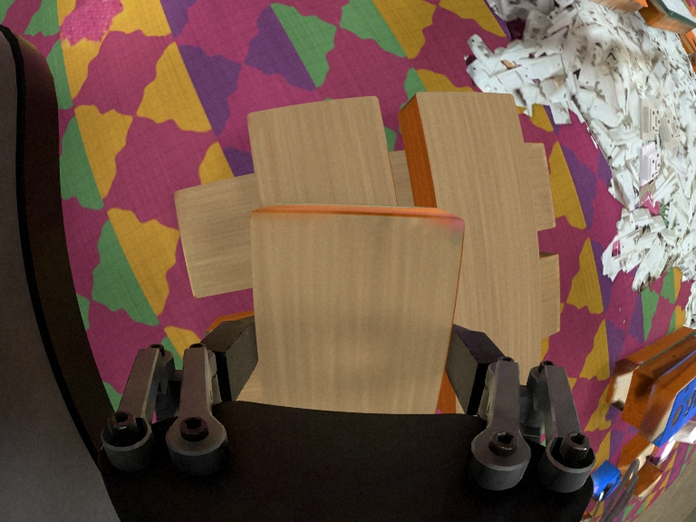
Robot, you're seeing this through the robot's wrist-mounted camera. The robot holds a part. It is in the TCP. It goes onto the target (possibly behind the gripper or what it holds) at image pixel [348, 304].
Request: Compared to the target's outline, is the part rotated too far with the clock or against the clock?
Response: with
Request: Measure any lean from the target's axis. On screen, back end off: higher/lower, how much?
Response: Lower, 8°
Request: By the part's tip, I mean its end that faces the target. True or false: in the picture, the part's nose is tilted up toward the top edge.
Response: True
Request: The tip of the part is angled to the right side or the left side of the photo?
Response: It is angled to the right side.
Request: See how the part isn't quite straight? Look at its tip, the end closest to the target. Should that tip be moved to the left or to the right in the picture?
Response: Left
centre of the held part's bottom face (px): (354, 314)
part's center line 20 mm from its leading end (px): (353, 332)
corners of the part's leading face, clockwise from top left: (276, 201), (440, 207), (416, 401), (284, 396)
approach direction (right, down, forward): [-0.15, -0.11, 0.98]
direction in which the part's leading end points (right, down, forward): [0.04, -0.24, 0.97]
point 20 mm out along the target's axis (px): (353, 314)
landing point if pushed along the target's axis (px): (347, 303)
